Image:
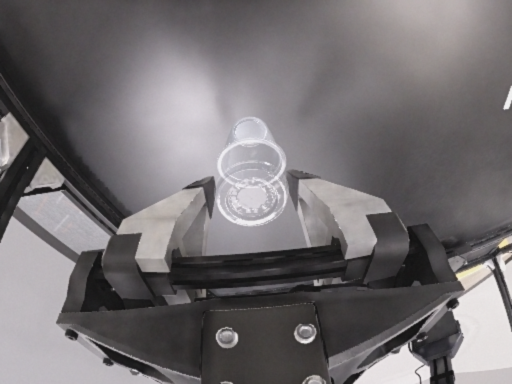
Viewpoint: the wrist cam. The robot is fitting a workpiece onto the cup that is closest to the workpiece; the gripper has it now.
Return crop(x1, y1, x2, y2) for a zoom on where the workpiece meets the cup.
crop(190, 130, 330, 270)
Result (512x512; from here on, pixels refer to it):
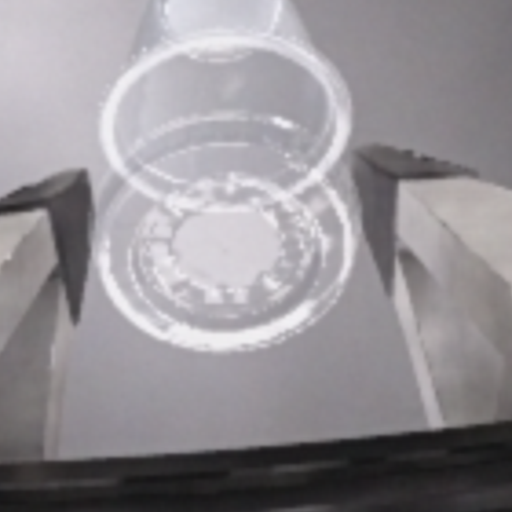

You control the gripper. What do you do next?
Tilt the workpiece's back end 15 degrees away from the camera, pivoting on its leading end. Move the workpiece 1 mm right and 13 mm toward the camera. Then slide it straight on.
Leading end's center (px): (225, 231)
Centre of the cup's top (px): (225, 131)
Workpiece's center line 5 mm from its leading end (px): (226, 249)
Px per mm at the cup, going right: 5.9
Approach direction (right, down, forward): [-0.06, -0.77, 0.64]
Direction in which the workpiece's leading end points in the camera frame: [-0.06, -0.58, 0.81]
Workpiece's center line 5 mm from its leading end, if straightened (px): (226, 254)
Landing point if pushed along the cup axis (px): (222, 181)
